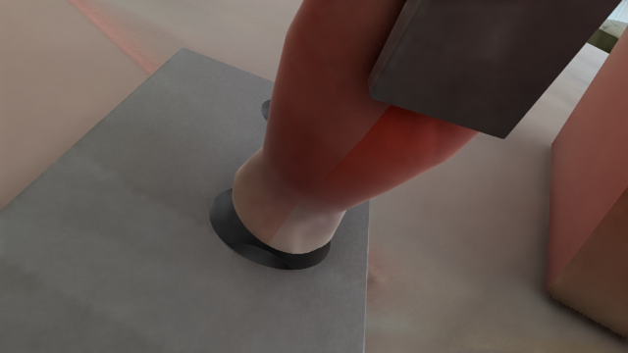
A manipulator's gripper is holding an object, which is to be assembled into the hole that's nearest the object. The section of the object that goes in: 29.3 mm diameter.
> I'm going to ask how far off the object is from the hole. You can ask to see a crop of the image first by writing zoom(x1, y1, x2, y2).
zoom(100, 3, 450, 353)
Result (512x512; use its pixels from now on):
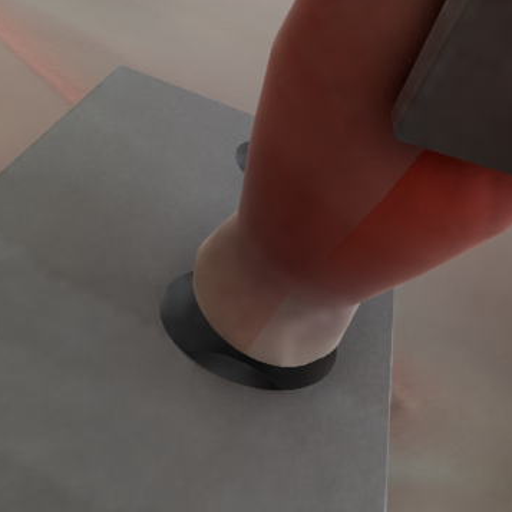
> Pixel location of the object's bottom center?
(264, 301)
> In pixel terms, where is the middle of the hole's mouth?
(250, 324)
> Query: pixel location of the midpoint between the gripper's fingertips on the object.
(467, 30)
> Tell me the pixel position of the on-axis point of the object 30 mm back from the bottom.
(360, 176)
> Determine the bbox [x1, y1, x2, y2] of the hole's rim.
[159, 268, 336, 390]
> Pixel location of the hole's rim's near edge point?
(228, 380)
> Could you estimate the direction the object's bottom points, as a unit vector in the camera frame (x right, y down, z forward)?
[-0.50, 0.64, 0.58]
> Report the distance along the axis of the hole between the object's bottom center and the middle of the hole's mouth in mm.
7.4 mm
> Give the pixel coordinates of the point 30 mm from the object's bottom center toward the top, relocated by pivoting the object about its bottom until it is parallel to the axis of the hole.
(326, 145)
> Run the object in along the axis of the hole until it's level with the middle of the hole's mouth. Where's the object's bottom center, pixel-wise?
(250, 335)
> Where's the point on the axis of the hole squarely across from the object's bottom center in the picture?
(263, 291)
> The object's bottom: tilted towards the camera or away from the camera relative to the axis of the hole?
Away
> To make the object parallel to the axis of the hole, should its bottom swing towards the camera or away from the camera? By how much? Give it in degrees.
Towards, 8 deg
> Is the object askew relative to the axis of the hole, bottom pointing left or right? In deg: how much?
Left, 12 deg
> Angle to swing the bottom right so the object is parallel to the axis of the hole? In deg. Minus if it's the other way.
12
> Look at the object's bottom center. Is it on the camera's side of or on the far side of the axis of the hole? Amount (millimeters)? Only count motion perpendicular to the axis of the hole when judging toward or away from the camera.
Camera's side, 3.0 mm
